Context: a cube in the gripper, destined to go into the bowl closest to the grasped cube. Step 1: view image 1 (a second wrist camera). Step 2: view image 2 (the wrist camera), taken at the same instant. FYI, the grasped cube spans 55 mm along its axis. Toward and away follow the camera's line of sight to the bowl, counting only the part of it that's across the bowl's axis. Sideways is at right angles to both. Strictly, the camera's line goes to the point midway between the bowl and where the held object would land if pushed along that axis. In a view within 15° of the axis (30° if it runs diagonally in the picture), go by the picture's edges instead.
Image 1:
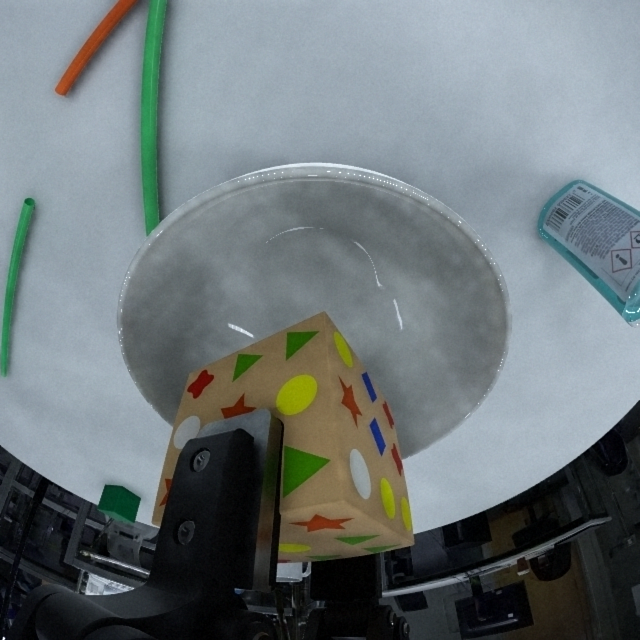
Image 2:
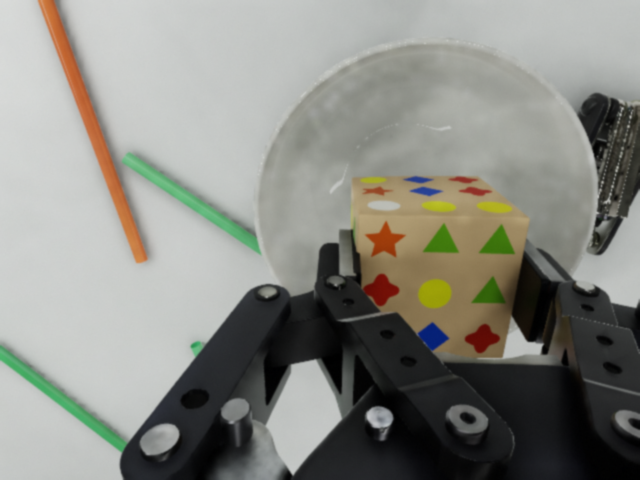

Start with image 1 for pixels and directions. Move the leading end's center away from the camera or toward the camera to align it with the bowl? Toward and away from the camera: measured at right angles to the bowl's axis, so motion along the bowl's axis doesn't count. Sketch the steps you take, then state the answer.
Image 1: leading end at (295, 391), bowl at (312, 385)
Image 2: leading end at (410, 234), bowl at (420, 221)
Let g be the gap along the axis, d the offset away from image 1's camera, and s the offset to the right in image 1
s ≈ -6.3 mm
In image 1 it looks 2.2 mm out along the axis: 0.76 g + 0.65 d + 0.02 s = 2.2
In image 2 it looks -6.2 mm across the axis (right is positive): 0.52 d + 0.85 s = -6.2
Solving: g = 4.5 mm, d = -1.6 mm
So: Away
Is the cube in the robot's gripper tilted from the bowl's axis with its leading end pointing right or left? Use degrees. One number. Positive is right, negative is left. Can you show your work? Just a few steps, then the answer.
Leading end at (295, 391)
50 mm back along its center line: (291, 530)
If it were straight, that would be at (287, 530)
The difference has a component of 4.0 px right
At about 3.74 px/mm, that's 4.0 / 3.74 = 1.1 mm
Its back end leans asin(1.1 / 50) = 1° that way, so its leading end points left
So: -1
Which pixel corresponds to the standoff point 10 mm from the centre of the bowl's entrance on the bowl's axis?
(312, 407)
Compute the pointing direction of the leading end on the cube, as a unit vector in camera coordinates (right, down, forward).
[-0.03, -0.61, 0.79]
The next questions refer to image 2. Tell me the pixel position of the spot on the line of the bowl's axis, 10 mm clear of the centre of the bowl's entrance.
(424, 229)
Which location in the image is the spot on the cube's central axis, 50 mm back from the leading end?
(432, 285)
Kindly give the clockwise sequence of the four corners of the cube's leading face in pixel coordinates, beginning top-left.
(351, 175), (478, 175), (464, 287), (350, 286)
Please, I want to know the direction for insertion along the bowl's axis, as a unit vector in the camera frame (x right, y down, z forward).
[0.05, -0.39, 0.92]
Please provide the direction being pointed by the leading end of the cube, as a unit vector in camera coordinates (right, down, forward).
[0.05, -0.37, 0.93]
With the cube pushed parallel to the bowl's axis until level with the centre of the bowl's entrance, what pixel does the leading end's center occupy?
(409, 230)
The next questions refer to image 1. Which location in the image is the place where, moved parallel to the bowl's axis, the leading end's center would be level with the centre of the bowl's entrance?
(295, 382)
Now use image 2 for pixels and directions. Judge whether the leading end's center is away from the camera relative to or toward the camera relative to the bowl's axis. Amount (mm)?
Away, 2.2 mm
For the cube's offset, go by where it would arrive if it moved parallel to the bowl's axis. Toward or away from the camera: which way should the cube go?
Toward the camera
